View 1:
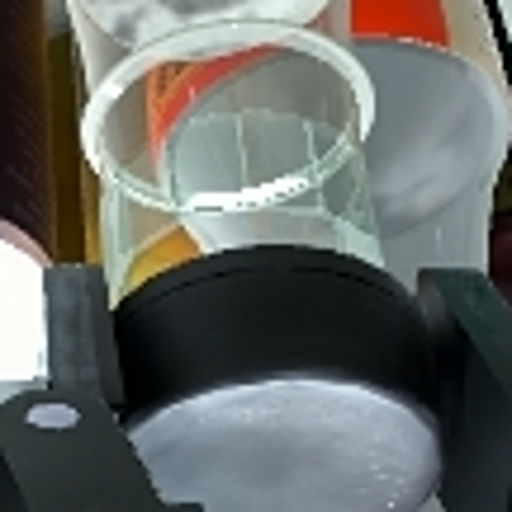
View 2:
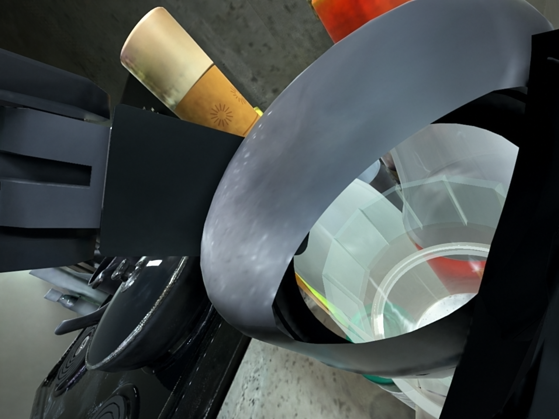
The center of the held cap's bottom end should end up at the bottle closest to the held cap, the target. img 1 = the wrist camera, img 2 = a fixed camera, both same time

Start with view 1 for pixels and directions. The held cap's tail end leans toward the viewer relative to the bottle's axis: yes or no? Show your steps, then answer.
If it were straight, the held cap would be seen about 58° from end-on
It's seen about 51° from end-on
Its tail end leans 58 - 51 = 7° toward the viewer, so its leading end points away from the viewer
=> yes
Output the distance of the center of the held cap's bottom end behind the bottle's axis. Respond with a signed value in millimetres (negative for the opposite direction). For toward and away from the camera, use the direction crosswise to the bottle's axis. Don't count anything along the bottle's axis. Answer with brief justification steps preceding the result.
View 1: leading end at (256, 354), bottle at (244, 288)
View 2: leading end at (379, 219), bottle at (409, 253)
Let g be the gap along the axis, d the offset away from view 1's camera, and s the offset to the right in view 1
s ≈ 0.4 mm
In view 1 it looks 8.2 mm out along the axis: 0.83 g + 0.56 d = 8.2
In view 2 it looks -0.4 mm across the axis (right is positive): 0.7 d - 0.71 s = -0.4
Solving: g = 10.0 mm, d = -0.2 mm
=> -0.2
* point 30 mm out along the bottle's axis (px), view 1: (273, 505)
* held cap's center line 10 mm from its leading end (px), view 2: (339, 182)
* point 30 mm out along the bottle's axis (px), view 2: (298, 111)
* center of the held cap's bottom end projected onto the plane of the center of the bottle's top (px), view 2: (406, 253)
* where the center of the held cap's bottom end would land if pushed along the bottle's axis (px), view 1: (247, 287)
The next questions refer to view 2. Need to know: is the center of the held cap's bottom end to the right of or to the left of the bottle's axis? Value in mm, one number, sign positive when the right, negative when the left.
-0.4
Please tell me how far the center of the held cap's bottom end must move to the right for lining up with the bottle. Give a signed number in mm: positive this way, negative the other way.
0.4
